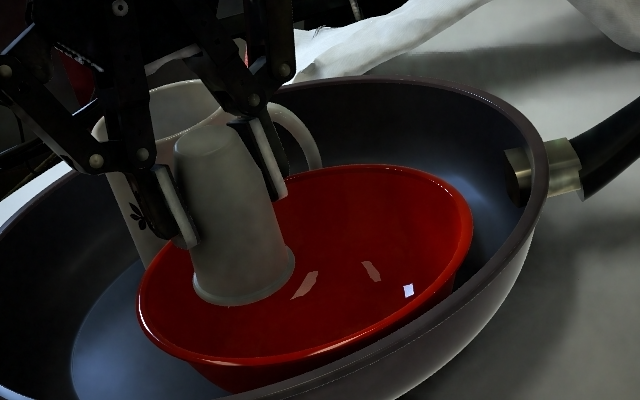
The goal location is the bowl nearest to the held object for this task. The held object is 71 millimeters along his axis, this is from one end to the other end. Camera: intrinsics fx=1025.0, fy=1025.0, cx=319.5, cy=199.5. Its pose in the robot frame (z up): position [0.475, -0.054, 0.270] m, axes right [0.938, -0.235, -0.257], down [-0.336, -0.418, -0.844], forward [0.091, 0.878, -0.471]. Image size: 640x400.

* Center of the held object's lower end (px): (245, 274)
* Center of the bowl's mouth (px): (300, 250)
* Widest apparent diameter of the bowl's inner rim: 330 px
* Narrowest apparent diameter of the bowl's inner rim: 167 px
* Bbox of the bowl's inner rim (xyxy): [144, 167, 461, 356]
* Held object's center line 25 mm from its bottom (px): (231, 229)
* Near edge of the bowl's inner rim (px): (336, 340)
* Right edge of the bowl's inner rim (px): (453, 198)
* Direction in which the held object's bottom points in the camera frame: [0.20, 0.83, 0.53]
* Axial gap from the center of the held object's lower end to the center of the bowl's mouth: 9 mm
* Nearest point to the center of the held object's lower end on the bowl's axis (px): (295, 234)
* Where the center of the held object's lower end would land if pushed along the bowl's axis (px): (251, 291)
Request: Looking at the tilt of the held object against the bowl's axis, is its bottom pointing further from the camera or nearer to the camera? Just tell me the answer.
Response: Further
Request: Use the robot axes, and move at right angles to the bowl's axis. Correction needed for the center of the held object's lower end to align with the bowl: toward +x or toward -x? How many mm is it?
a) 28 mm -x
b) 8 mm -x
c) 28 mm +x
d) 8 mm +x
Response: c
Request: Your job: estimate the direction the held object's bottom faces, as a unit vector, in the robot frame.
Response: [-0.04, 0.07, -1.00]
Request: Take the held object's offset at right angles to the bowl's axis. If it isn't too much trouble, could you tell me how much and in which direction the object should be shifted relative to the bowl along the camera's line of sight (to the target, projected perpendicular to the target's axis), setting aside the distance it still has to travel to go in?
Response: 20 mm away from the camera
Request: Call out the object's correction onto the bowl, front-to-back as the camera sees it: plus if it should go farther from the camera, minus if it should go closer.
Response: +20 mm
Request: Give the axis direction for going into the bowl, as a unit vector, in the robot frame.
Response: [0.00, 0.00, -1.00]
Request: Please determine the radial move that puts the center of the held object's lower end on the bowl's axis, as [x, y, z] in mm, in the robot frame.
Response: [28.1, 19.1, 0.0]
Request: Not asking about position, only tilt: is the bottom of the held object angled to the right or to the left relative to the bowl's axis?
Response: Left
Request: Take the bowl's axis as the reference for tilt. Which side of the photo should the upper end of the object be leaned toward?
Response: The left.
